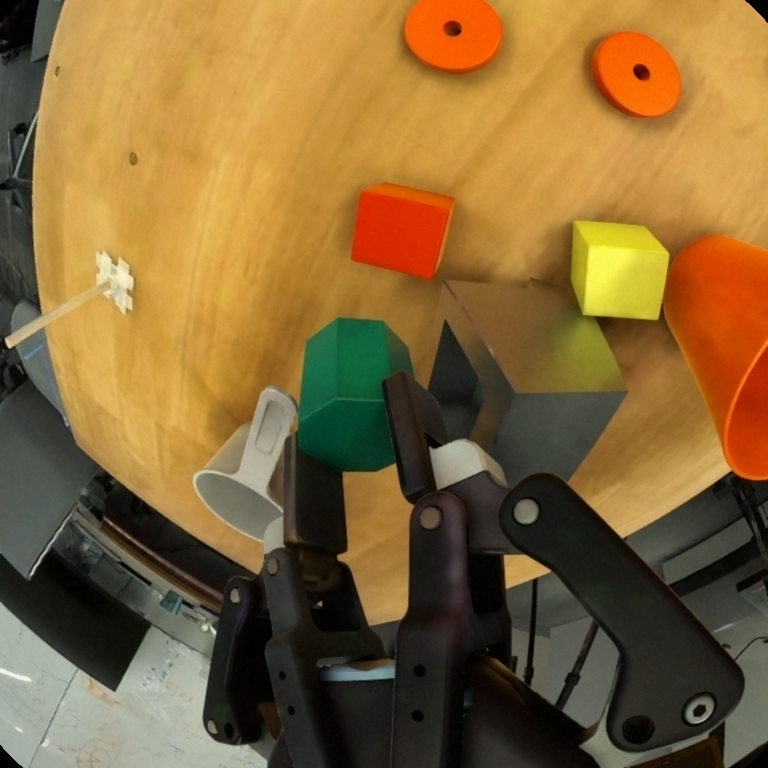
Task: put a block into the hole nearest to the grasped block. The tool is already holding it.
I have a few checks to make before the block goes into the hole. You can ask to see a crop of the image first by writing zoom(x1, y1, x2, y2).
zoom(260, 270, 520, 530)
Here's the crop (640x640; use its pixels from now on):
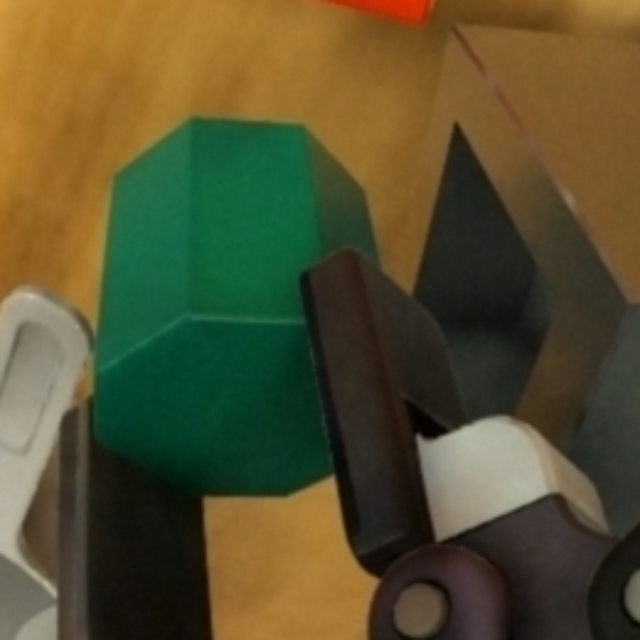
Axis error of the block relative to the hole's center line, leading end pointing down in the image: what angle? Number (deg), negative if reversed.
3.0
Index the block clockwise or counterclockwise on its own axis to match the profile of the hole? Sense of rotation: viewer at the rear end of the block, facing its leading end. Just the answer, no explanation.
Counterclockwise
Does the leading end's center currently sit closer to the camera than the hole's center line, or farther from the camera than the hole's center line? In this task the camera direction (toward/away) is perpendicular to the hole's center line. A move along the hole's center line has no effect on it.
Farther
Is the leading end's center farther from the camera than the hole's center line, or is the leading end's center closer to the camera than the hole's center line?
Farther
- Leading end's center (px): [371, 314]
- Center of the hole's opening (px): [464, 318]
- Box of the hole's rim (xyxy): [403, 117, 558, 523]
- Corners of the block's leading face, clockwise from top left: [366, 179], [410, 378], [376, 464], [343, 268]
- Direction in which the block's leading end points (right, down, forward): [0.98, 0.05, 0.17]
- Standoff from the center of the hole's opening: 1.31 cm
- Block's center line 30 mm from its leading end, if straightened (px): [156, 316]
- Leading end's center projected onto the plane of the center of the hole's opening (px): [459, 313]
